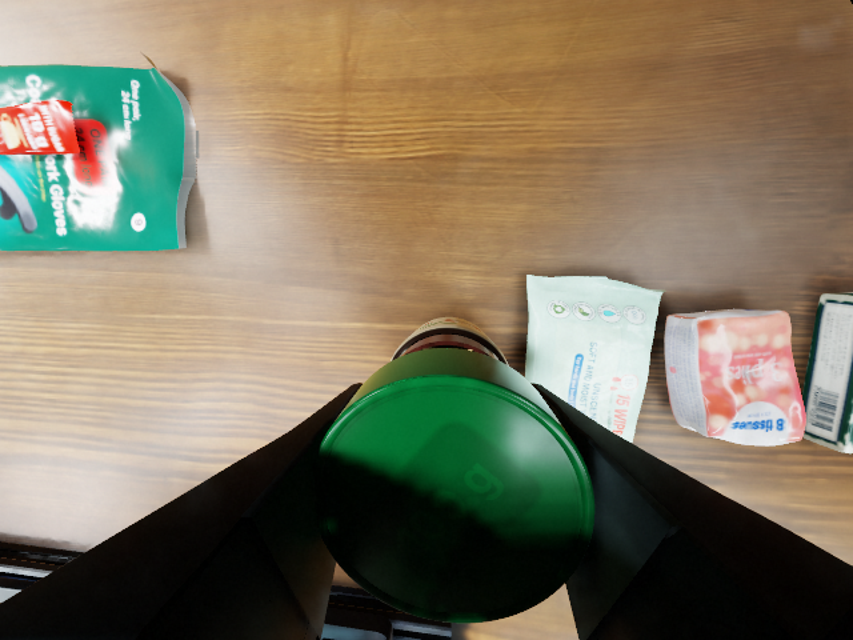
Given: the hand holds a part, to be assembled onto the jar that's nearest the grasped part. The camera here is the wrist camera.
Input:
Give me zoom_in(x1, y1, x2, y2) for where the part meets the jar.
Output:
zoom_in(310, 280, 610, 580)
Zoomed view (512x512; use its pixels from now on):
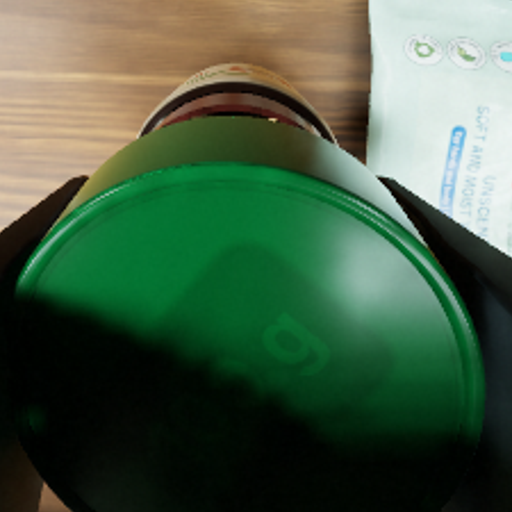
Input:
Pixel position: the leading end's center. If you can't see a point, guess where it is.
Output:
[232, 293]
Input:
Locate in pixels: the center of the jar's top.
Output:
[232, 219]
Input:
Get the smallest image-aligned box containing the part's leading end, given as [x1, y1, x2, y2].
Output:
[55, 116, 422, 447]
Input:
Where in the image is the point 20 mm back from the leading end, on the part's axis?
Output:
[229, 391]
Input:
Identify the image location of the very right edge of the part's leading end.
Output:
[423, 310]
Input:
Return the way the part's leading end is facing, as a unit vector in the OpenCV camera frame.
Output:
[0.10, -0.16, 0.98]
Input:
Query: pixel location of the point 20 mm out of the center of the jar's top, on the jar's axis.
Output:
[230, 263]
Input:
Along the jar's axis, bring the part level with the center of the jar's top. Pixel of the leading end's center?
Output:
[235, 220]
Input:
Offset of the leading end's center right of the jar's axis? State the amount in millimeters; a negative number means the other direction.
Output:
0.7
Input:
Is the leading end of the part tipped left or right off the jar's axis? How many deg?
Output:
Left, 1 degree
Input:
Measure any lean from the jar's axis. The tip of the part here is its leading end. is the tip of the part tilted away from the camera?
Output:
no
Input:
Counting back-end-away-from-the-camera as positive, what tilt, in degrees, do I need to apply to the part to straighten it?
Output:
-4 degrees
